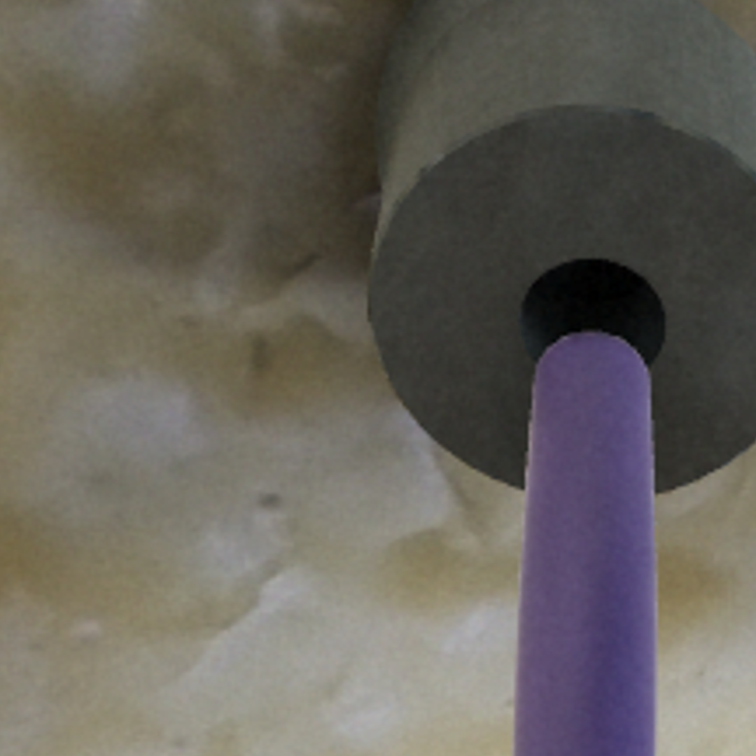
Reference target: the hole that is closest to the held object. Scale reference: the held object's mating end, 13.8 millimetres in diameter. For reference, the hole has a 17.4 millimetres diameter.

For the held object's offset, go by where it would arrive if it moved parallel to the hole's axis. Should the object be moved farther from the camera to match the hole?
Yes

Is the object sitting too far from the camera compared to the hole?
No

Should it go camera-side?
No.

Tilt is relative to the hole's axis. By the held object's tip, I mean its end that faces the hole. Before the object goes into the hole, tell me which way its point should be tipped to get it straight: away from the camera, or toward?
Away

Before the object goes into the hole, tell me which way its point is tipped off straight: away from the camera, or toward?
Toward

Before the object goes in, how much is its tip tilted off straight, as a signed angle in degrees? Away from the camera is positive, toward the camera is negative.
-16°
